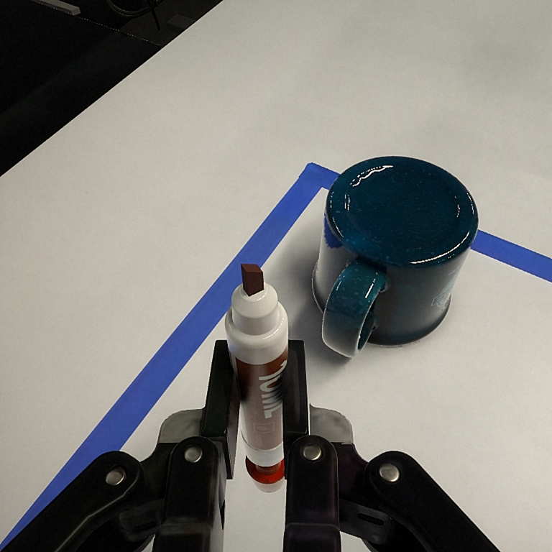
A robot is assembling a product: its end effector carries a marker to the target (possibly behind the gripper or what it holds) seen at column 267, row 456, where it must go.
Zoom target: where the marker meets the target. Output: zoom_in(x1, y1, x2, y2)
zoom_in(220, 400, 320, 500)
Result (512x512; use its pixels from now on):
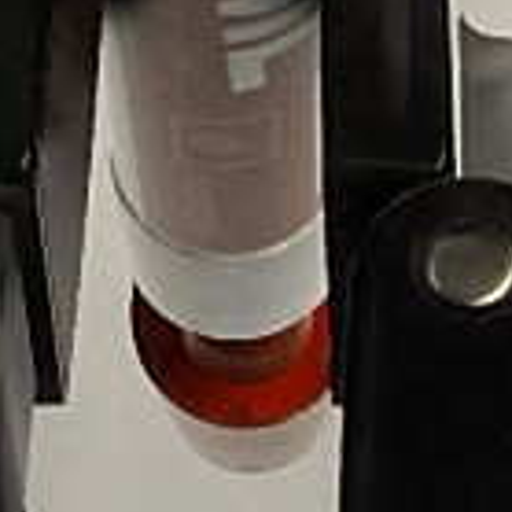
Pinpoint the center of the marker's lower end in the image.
(236, 227)
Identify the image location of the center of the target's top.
(243, 287)
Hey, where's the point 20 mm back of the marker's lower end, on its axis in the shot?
(228, 123)
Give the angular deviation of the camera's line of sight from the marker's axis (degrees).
21
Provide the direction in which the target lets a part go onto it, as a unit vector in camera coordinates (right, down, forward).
[0.01, 0.59, 0.81]
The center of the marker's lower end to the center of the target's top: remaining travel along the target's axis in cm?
0.6 cm
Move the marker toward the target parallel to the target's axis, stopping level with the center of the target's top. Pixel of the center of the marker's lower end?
(238, 251)
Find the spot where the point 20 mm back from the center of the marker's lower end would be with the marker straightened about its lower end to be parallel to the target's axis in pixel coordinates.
(229, 135)
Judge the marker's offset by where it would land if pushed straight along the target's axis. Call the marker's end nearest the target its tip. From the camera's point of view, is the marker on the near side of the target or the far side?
The far side.
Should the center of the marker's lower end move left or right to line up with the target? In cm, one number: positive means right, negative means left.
0.0
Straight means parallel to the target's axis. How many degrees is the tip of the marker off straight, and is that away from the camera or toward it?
3°, toward the camera
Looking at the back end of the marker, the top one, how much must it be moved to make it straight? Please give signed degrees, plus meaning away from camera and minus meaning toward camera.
-3°
